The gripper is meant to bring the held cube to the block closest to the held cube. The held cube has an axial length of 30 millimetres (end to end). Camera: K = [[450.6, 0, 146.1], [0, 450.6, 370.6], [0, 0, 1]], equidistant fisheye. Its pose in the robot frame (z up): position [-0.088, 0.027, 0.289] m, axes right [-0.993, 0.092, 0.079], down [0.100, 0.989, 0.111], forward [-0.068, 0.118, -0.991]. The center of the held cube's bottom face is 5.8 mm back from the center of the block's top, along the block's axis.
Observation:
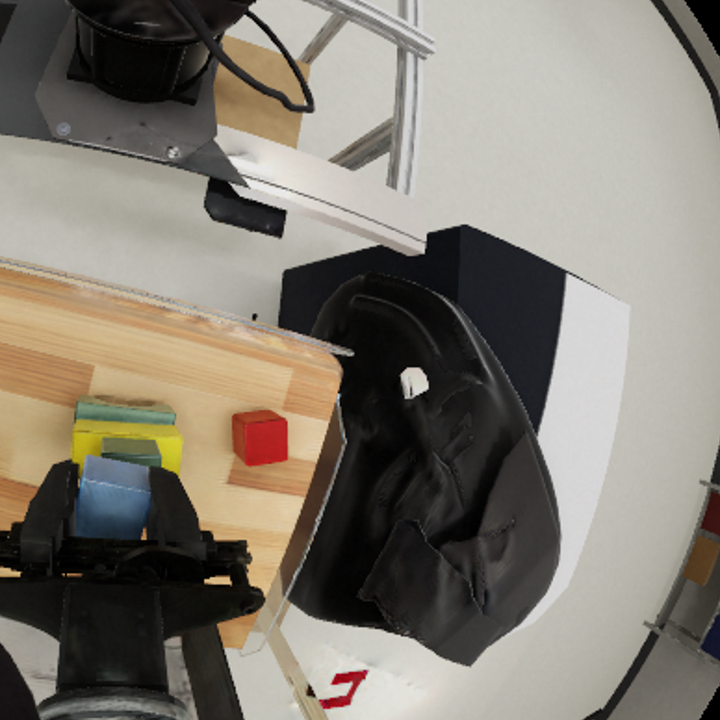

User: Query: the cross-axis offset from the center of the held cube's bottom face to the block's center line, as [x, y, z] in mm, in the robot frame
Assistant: [-9.0, 0.8, 0.0]
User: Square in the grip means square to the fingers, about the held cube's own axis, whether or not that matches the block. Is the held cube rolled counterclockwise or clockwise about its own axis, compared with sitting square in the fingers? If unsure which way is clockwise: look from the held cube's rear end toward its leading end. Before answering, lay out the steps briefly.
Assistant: Across its leading end, its midline runs from [79, 481] to [141, 494]
Square in the fingers, that would run from [79, 486] to [142, 489]
So it's rolled about 9° clockwise
=> Clockwise
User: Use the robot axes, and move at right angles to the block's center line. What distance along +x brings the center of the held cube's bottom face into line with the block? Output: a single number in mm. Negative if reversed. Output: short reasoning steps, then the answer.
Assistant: Move right ≈ 9.0 mm, along [-1.00, 0.05, 0.00]
Move to the far side ≈ 0.4 mm, along [0.05, 1.00, 0.00]
x: 9.0 × -1.0 + 0.4 × 0.05 = -9.0 mm
=> -9.0
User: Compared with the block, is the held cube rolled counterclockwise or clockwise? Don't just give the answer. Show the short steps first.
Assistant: Across its leading end, its midline runs from [79, 481] to [141, 494]
Matched to the block, that would run from [79, 486] to [142, 489]
So it's rolled about 9° clockwise
=> Clockwise
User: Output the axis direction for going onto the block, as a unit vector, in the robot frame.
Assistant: [0.00, 0.00, -1.00]
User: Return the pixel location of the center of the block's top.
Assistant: [129, 483]
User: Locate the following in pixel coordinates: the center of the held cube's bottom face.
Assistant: [110, 488]
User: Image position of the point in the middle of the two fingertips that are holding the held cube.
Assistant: [112, 485]
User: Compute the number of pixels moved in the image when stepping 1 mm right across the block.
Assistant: 2.1
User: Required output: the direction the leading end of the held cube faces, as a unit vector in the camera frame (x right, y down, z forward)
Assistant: [-0.08, -0.13, 0.99]
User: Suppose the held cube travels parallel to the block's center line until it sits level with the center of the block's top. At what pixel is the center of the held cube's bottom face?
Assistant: [110, 483]
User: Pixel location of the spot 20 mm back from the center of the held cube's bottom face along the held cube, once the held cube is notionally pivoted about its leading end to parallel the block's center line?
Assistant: [110, 505]
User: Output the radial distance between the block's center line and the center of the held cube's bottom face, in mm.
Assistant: 9.0
